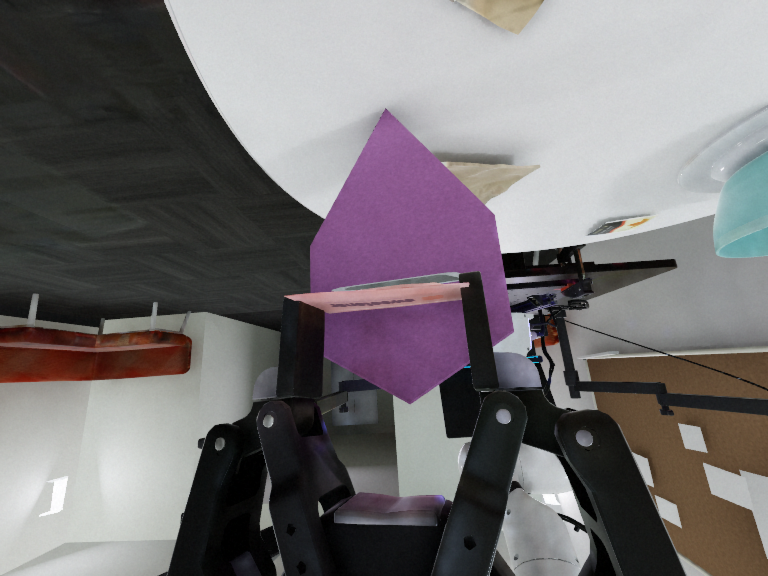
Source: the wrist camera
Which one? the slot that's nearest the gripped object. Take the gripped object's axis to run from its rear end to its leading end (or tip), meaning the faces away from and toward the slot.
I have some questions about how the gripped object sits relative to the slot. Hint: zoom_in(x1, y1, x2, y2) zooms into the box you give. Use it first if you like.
zoom_in(310, 160, 540, 390)
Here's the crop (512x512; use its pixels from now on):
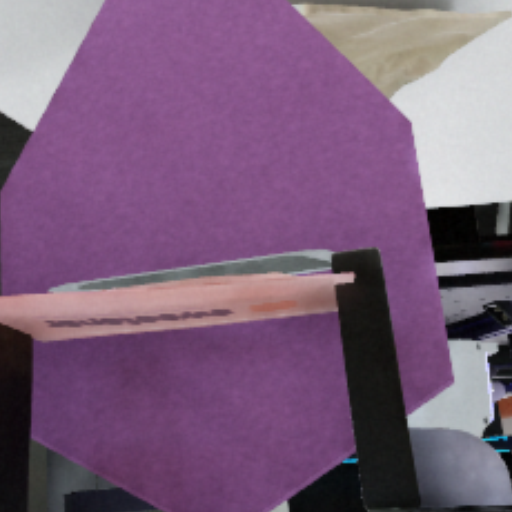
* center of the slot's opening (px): (200, 276)
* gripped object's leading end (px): (186, 327)
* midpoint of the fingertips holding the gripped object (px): (162, 271)
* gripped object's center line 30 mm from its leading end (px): (140, 293)
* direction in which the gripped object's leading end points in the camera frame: [0.27, 0.23, 0.94]
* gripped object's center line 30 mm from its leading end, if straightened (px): (141, 296)
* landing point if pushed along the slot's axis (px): (217, 348)
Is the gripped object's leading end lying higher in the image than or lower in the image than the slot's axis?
lower
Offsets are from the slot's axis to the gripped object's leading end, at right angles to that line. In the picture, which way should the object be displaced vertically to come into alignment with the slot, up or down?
Up
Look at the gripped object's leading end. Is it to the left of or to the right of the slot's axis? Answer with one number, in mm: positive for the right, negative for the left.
3.9
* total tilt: 1.0 deg
